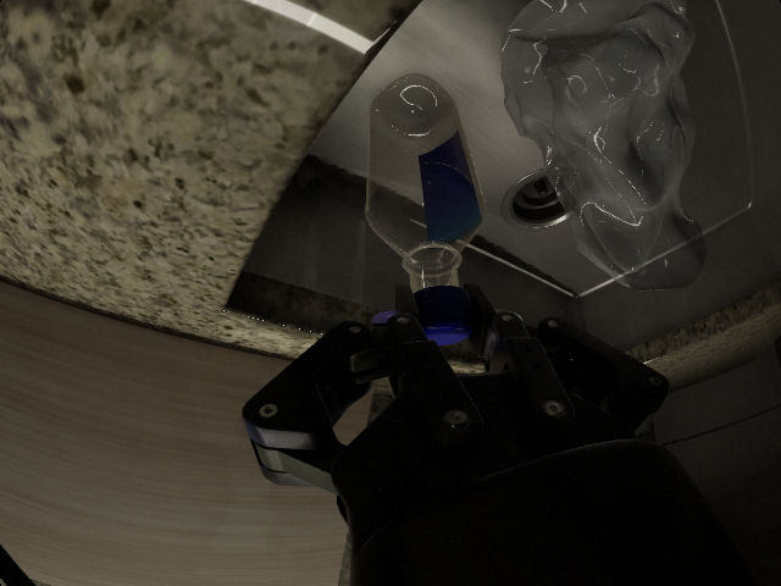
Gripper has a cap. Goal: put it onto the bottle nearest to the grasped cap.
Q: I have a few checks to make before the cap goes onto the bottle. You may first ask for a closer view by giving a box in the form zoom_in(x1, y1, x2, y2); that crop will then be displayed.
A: zoom_in(380, 230, 510, 360)
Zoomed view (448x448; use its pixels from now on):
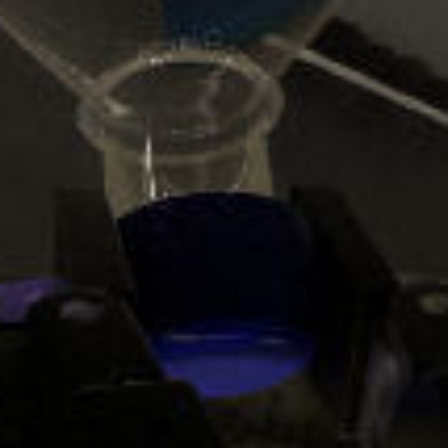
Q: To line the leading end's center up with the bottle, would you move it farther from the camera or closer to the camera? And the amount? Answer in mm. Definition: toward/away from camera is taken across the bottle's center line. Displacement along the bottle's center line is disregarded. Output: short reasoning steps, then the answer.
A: Leading end at (203, 239), bottle at (192, 230)
Gap along the axis ≈ 4.3 mm
Pushed straight on, it lands at (200, 213)
Its miss has a component of 16.7 px closer to the camera
Scale that way ≈ 3.08 px/mm
Offset = 16.7 / 3.08 = 5.4 mm
Answer: 5.4 mm farther
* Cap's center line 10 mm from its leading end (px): (209, 304)
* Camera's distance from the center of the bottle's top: 17.1 cm
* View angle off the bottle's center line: 64 deg
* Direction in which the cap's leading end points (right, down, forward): [-0.03, -0.89, 0.45]
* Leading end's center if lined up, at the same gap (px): (194, 256)
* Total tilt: 1 deg
